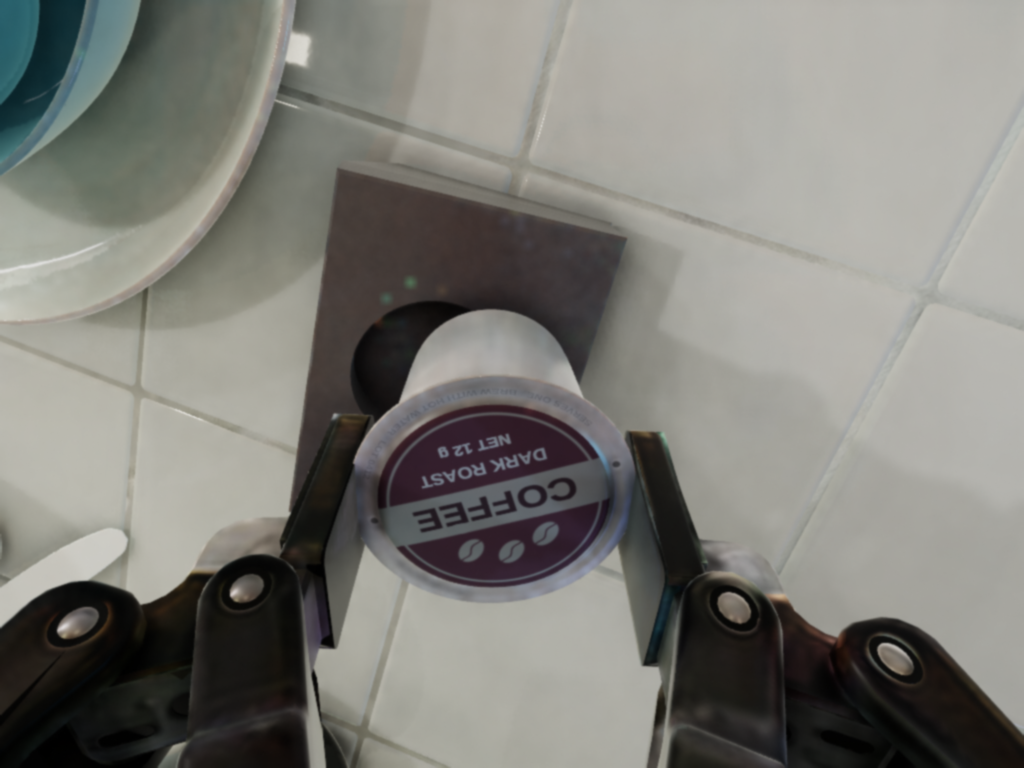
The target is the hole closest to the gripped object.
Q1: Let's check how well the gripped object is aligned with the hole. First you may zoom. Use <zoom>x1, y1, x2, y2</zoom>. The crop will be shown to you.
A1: <zoom>290, 160, 750, 620</zoom>
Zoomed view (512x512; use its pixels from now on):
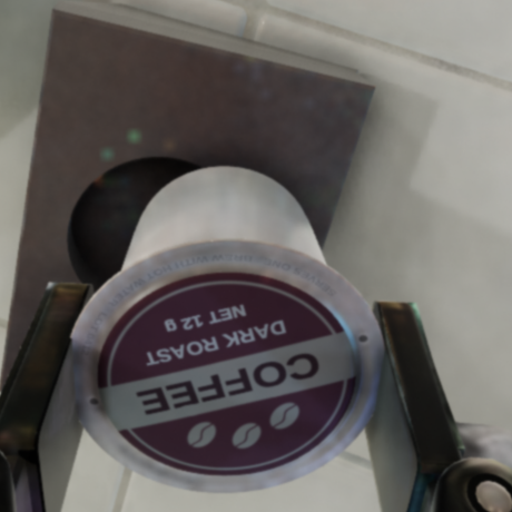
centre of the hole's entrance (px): [158, 242]
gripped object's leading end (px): [223, 244]
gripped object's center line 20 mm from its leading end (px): [225, 294]
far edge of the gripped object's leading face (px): [235, 315]
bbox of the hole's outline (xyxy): [67, 156, 246, 318]
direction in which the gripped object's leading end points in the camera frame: [-0.04, -0.48, 0.87]
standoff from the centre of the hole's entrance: 8.6 mm
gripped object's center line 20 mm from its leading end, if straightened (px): [236, 288]
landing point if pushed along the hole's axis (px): [219, 228]
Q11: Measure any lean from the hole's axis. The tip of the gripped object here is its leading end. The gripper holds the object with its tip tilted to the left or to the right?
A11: The tip is tilted to the right.
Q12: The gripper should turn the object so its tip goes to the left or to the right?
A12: So the tip goes to the left.
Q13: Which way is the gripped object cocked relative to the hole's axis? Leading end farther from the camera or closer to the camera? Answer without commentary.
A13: closer
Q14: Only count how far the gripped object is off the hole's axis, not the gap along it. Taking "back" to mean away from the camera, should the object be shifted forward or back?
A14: back
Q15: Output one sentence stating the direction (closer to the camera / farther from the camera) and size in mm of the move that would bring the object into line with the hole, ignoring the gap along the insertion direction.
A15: Move it 0.6 mm farther from the camera.
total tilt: 7°
